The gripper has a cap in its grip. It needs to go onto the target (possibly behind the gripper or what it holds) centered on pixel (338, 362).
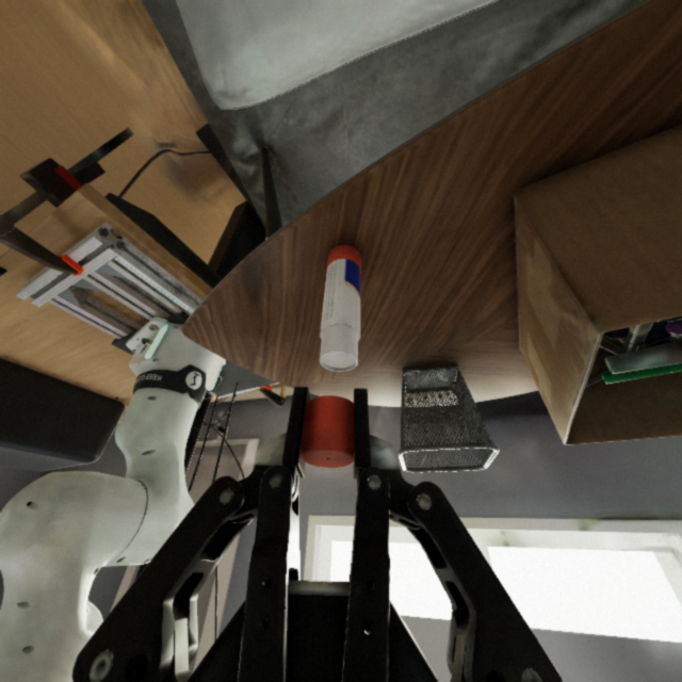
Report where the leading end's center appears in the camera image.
(331, 408)
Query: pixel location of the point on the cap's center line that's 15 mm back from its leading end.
(329, 436)
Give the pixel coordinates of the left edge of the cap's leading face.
(306, 407)
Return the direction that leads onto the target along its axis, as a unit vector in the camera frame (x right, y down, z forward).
[0.04, -0.81, 0.58]
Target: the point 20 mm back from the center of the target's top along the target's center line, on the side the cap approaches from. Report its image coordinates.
(336, 393)
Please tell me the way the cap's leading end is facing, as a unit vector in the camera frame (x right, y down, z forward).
[0.04, -0.73, 0.68]
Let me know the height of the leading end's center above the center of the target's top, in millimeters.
29.9
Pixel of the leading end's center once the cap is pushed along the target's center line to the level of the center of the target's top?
(334, 360)
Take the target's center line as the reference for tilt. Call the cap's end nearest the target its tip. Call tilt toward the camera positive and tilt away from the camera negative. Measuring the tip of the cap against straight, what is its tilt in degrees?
-7°
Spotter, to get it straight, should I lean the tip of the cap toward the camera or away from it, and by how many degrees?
Toward the camera, 7°
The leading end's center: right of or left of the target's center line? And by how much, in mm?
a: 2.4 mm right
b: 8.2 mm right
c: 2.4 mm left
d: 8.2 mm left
c
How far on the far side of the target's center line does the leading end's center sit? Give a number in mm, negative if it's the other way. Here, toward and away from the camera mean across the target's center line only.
-1.9
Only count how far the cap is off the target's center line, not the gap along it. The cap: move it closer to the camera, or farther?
Farther
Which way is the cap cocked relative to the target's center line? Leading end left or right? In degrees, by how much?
0 degrees
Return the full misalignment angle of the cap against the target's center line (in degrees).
7
